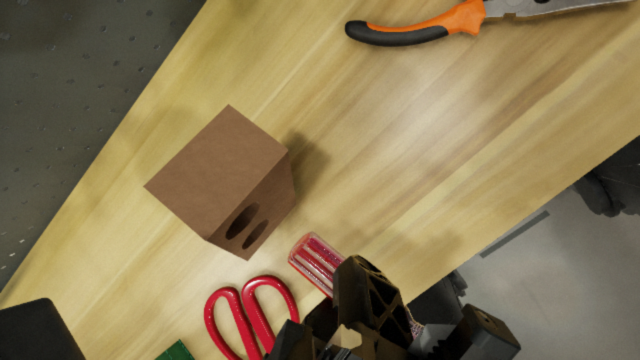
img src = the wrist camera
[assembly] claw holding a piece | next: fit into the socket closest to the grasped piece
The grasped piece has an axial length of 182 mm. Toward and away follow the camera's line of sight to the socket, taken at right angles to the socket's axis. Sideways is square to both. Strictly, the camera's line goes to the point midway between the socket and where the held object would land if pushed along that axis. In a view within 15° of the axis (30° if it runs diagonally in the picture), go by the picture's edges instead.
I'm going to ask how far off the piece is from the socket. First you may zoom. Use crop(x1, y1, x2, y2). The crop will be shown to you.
crop(180, 80, 370, 270)
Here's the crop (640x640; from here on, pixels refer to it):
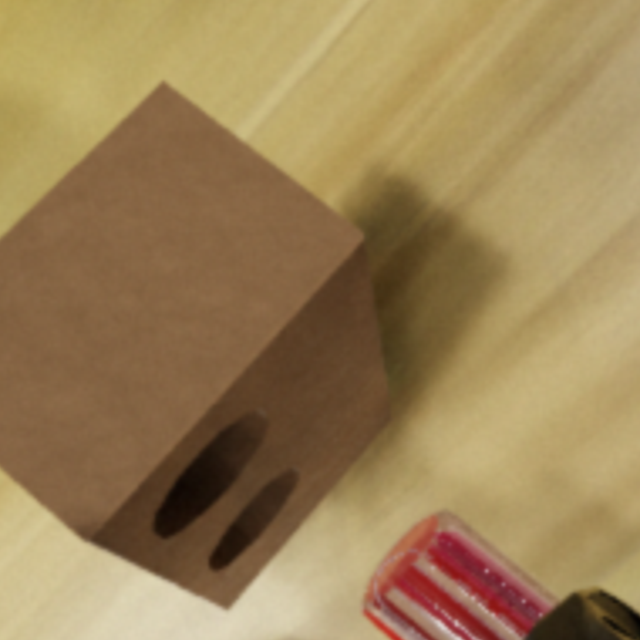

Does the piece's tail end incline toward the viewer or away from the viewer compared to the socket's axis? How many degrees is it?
Toward, 7.2°

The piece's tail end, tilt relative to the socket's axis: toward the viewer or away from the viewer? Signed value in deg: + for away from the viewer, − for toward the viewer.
-7.2
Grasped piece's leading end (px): [398, 555]
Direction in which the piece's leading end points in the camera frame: [-0.77, -0.56, 0.30]
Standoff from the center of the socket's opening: 32.3 mm
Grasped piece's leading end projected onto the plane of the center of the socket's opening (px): [249, 433]
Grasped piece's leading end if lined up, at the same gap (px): [363, 598]
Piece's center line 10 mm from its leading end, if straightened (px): [447, 595]
